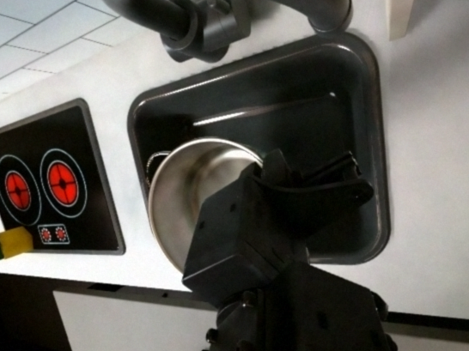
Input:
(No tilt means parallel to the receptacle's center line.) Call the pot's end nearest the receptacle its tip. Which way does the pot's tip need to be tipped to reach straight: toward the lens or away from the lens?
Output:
Toward the lens, by 4.3°.
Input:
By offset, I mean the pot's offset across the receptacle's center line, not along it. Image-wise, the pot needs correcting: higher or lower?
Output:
Higher
